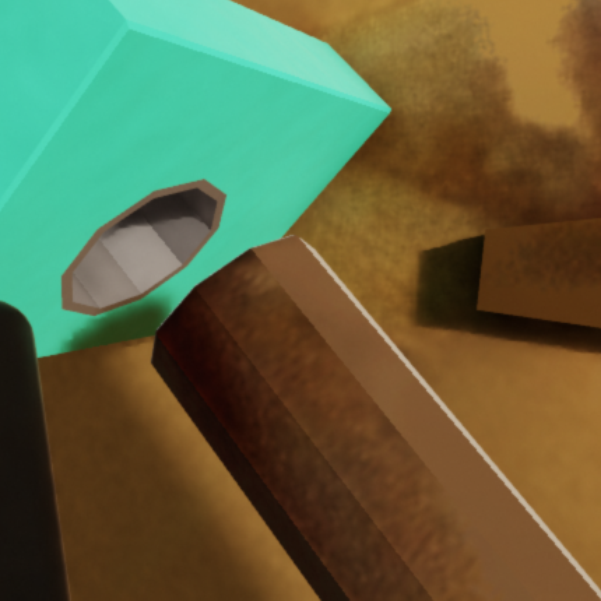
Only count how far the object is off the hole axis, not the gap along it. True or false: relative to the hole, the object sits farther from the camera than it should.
False

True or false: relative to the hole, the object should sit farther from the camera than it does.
True
